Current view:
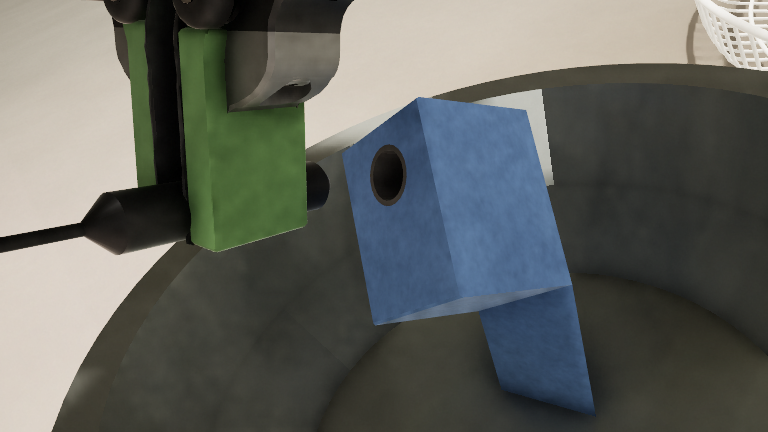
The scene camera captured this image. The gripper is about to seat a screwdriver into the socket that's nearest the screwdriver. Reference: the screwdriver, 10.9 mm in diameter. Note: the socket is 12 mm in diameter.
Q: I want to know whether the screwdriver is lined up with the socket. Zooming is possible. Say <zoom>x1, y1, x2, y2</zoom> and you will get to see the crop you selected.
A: <zoom>290, 100, 430, 240</zoom>
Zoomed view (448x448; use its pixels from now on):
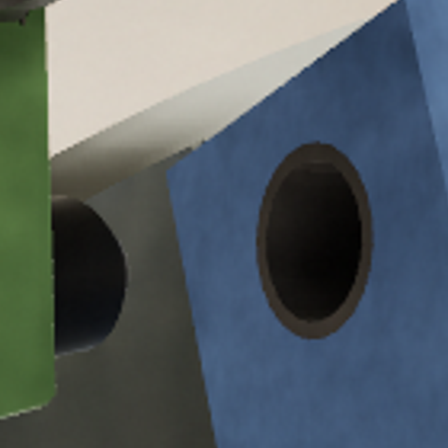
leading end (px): [99, 268]
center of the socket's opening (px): [312, 241]
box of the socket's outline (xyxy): [265, 159, 362, 322]
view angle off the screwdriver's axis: 46°
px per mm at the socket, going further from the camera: 8.0
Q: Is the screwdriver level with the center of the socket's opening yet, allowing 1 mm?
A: no
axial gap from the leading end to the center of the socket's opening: 16.3 mm
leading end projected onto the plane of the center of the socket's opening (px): [284, 271]
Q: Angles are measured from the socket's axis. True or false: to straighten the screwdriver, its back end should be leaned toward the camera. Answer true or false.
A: false
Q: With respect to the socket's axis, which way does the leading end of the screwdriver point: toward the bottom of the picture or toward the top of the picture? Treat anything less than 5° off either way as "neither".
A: up
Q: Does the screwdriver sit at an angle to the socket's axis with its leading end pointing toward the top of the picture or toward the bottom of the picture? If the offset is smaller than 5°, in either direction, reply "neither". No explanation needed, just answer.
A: up
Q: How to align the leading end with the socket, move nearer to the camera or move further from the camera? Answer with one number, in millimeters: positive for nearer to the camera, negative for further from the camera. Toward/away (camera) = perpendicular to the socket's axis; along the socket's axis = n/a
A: 3.4
